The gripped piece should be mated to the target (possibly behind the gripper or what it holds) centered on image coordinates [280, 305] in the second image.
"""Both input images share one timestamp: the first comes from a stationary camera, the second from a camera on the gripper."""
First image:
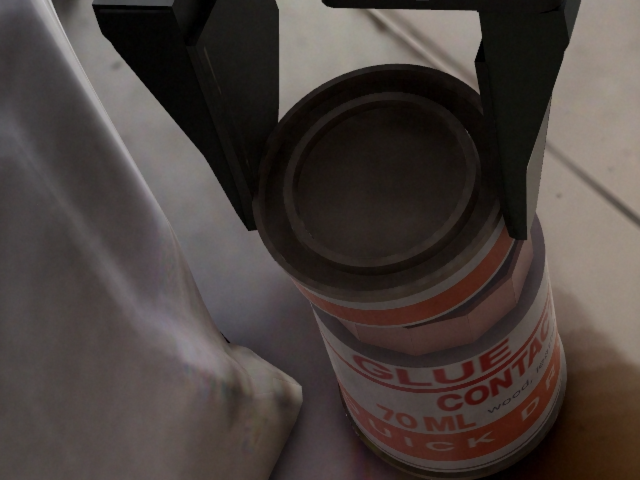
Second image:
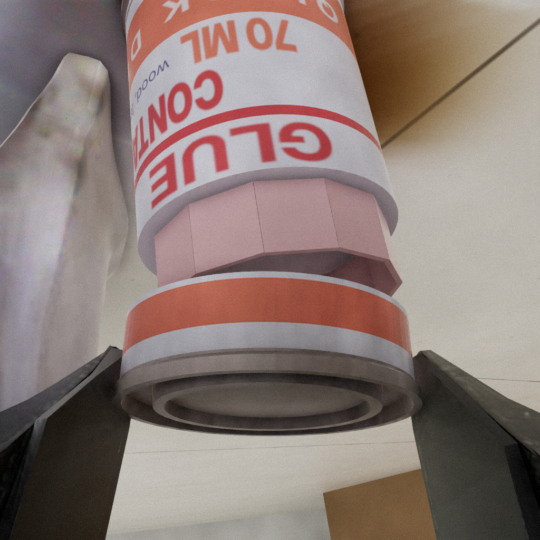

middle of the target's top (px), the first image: [415, 225]
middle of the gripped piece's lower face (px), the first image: [398, 214]
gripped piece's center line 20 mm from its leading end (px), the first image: [378, 177]
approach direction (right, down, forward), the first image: [0.14, 0.46, 0.88]
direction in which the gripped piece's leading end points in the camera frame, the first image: [0.28, 0.47, 0.84]
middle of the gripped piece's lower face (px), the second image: [268, 328]
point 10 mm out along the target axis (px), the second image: [286, 343]
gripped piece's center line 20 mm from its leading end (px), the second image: [268, 410]
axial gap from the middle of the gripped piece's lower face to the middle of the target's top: 0.0057 m
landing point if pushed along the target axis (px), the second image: [264, 307]
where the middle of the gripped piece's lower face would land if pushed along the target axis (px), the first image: [400, 223]
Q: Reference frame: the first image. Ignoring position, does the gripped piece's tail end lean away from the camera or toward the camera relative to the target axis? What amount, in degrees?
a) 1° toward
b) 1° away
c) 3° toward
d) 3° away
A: d
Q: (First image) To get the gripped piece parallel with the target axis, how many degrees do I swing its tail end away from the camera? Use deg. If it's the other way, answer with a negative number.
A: -3
